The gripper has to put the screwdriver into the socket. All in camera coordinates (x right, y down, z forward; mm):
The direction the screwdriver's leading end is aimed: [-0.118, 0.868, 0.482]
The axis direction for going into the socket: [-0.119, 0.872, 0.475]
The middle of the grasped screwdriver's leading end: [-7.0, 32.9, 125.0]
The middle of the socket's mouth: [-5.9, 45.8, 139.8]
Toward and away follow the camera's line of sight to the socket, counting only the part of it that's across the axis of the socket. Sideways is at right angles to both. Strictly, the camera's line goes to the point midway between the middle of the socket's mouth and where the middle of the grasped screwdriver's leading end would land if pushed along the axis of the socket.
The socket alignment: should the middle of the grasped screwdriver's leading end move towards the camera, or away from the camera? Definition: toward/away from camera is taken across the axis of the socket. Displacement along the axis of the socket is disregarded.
Away
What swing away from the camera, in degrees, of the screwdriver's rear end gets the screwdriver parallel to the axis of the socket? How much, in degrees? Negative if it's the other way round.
0.4
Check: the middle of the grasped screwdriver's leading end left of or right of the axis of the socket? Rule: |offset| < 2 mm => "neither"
Left
